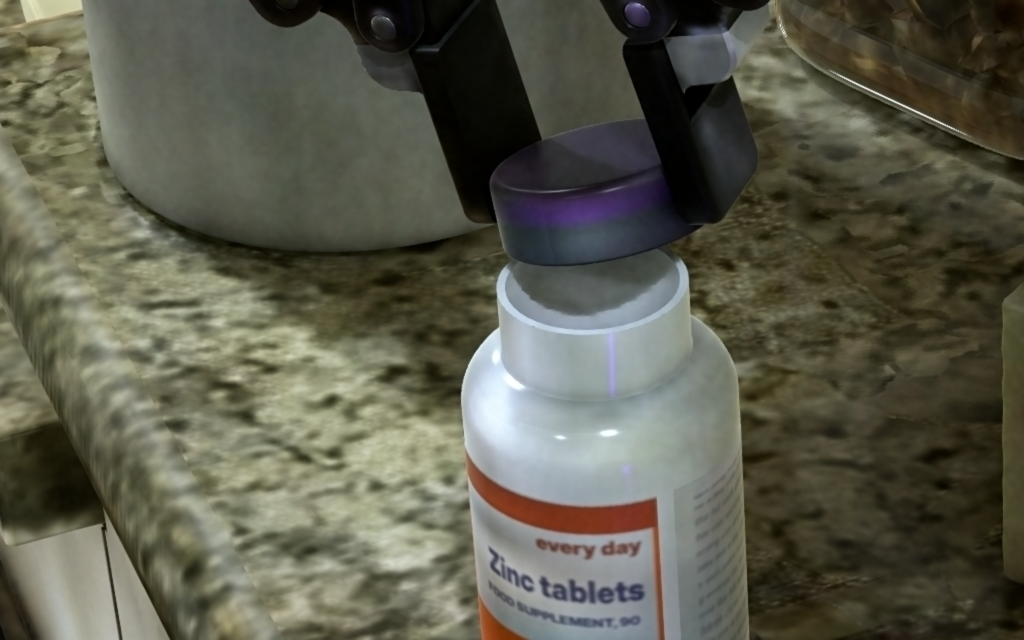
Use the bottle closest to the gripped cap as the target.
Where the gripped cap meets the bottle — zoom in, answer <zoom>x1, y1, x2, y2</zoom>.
<zoom>320, 40, 740, 460</zoom>
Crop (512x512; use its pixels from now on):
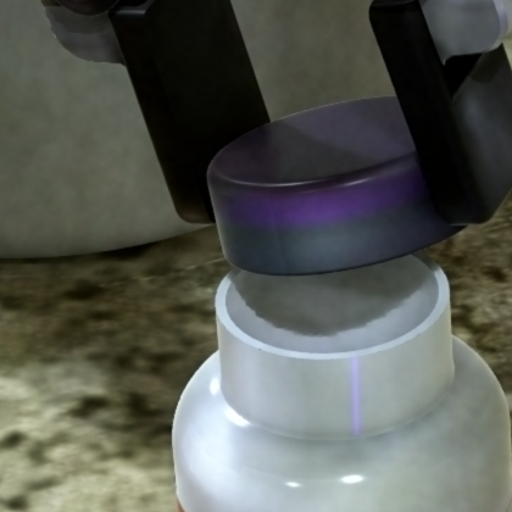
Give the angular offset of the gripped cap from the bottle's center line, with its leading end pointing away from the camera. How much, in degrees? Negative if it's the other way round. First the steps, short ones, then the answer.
If it were straight, the gripped cap would be seen about 59° from end-on
It's seen about 72° from end-on
Its top leans 72 - 59 = 13° farther from the camera, so its leading end points closer to the camera
Answer: -13
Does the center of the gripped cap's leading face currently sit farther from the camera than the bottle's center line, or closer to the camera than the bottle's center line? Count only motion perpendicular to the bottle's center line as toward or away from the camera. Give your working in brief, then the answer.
Leading end at [356, 227], bottle at [332, 295]
Gap along the axis ≈ 5.8 mm
Pushed straight on, it lands at [358, 261]
Its miss has a component of 32.4 px farther from the camera
Scale that way ≈ 3.62 px/mm
Offset = 32.4 / 3.62 = 9.0 mm
Answer: Farther
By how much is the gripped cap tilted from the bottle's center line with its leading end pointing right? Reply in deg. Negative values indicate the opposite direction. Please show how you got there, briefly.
Leading end at [356, 227]
10 mm back along its center line: [342, 162]
If it were straight, that would be at [352, 167]
The difference has a component of 10.2 px left
At about 6.91 px/mm, that's 10.2 / 6.91 = 1.5 mm
Its top leans asin(1.5 / 10) = 9° that way, so its leading end points right
Answer: 9
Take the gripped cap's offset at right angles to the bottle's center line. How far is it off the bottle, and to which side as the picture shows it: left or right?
4.2 mm to the right
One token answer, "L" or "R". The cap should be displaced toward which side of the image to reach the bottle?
L
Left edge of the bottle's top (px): [213, 302]
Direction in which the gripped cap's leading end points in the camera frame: [0.21, 0.92, 0.32]
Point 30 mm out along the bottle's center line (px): [320, 115]
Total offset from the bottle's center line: 9.9 mm
